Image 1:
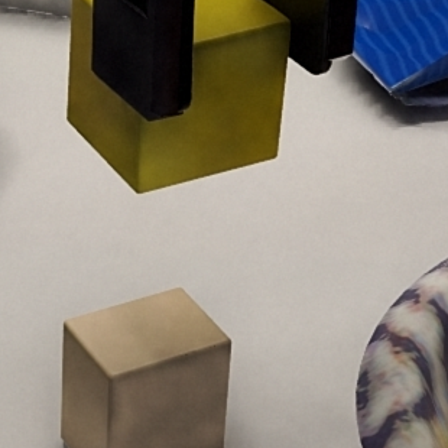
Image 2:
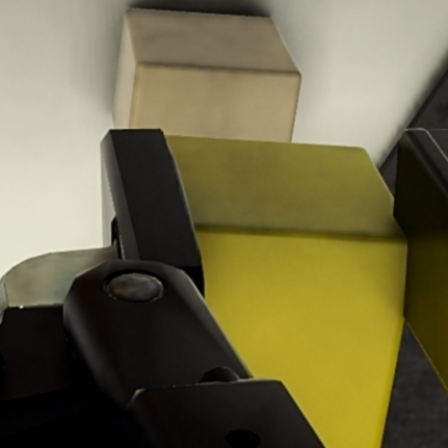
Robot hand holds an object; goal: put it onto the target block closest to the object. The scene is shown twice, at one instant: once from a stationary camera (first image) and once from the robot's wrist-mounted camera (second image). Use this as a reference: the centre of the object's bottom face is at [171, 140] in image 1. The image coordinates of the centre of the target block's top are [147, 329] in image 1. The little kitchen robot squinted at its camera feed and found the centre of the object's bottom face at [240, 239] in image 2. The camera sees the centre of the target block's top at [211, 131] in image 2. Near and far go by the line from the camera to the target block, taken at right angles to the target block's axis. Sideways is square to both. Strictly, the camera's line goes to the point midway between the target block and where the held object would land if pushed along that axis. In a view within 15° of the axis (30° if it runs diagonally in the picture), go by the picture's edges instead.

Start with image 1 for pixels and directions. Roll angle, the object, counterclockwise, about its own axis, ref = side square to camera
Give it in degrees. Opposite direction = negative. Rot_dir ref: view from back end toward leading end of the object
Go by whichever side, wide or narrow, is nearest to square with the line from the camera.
+30
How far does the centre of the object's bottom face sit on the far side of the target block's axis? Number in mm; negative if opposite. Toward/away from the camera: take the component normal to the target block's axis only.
0
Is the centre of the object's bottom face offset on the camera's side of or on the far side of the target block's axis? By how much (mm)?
0 mm
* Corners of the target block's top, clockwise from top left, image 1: [60, 318], [181, 284], [235, 339], [111, 376]
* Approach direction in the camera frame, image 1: [-0.01, 0.81, 0.59]
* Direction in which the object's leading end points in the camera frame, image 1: [-0.03, 0.80, 0.60]
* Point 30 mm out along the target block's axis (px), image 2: [245, 213]
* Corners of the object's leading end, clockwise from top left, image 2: [141, 130], [366, 145], [334, 342], [118, 329]
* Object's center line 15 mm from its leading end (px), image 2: [261, 292]
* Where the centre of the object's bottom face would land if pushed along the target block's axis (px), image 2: [193, 117]
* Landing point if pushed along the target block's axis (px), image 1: [167, 330]
